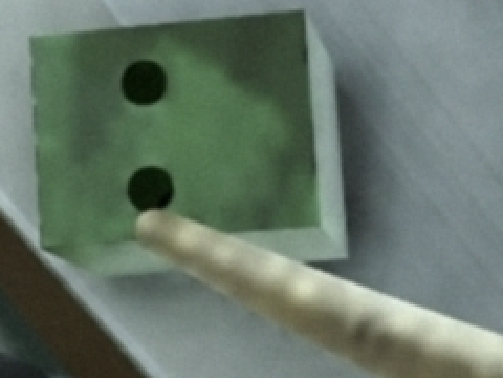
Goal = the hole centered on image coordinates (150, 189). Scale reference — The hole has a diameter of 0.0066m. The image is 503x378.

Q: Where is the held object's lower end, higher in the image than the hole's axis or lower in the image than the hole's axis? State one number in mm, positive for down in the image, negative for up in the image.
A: +7.3
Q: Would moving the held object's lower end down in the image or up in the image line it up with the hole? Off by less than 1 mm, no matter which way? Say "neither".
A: Up
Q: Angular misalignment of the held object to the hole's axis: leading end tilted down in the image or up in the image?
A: Up
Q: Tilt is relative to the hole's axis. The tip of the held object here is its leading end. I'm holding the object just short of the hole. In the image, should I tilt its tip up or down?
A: Down
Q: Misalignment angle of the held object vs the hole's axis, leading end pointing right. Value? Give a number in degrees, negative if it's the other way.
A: -17
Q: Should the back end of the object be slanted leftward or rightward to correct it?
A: It should be slanted leftward.
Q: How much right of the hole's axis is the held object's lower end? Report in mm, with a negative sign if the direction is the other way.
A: +2.8
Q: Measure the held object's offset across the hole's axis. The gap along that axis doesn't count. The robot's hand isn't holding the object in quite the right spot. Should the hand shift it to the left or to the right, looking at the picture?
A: It should shift it to the left.
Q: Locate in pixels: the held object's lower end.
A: (154, 230)
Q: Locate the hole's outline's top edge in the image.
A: (150, 165)
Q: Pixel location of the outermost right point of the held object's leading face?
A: (175, 229)
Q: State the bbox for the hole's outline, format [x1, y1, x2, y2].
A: [127, 166, 173, 212]
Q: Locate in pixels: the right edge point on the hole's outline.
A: (174, 188)
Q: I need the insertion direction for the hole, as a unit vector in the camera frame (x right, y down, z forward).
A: [0.20, 0.17, 0.96]
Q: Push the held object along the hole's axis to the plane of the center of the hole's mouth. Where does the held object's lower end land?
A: (170, 240)
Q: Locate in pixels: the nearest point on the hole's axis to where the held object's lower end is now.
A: (133, 176)
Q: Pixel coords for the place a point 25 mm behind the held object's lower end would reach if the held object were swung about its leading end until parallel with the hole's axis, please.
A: (120, 207)
